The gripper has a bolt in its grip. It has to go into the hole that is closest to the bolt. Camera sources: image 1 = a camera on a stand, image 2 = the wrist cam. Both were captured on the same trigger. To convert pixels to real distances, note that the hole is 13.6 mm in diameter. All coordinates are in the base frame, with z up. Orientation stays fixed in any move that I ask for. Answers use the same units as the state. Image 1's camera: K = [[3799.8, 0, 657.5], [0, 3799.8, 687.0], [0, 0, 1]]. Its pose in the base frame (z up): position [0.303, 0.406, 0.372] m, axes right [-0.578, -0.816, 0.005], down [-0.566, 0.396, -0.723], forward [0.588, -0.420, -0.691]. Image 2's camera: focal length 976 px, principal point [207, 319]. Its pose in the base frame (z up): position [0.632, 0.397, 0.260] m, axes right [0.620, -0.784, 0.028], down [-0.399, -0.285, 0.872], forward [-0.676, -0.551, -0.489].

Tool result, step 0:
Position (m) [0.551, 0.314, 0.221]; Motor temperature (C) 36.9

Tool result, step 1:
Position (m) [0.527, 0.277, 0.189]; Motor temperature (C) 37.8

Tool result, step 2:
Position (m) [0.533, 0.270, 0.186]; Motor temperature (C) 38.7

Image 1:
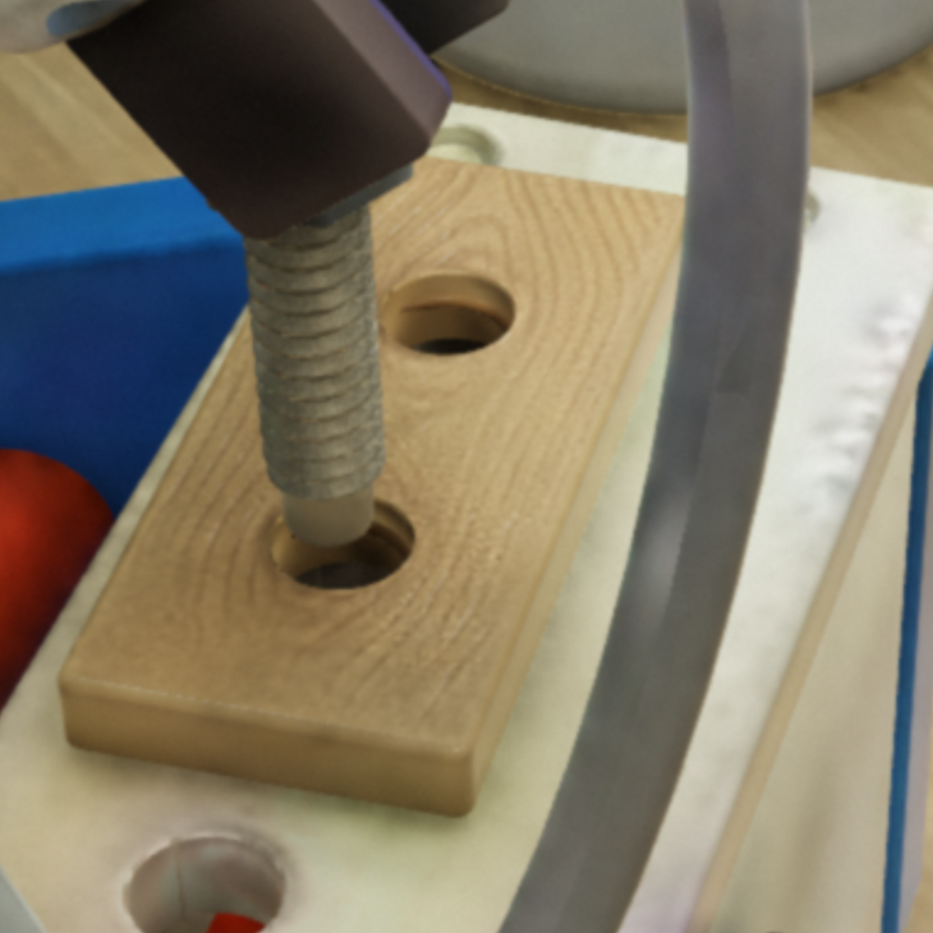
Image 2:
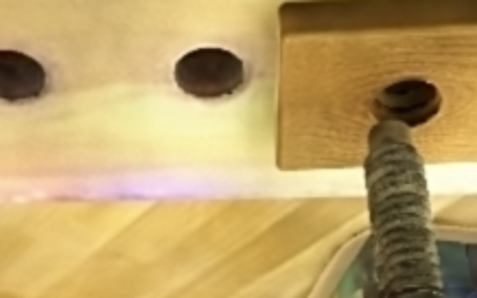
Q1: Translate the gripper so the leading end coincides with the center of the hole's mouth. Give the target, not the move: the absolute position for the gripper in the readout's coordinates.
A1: [0.536, 0.267, 0.180]
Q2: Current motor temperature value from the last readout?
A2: 38.7 C
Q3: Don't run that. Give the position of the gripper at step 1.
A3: [0.527, 0.277, 0.189]
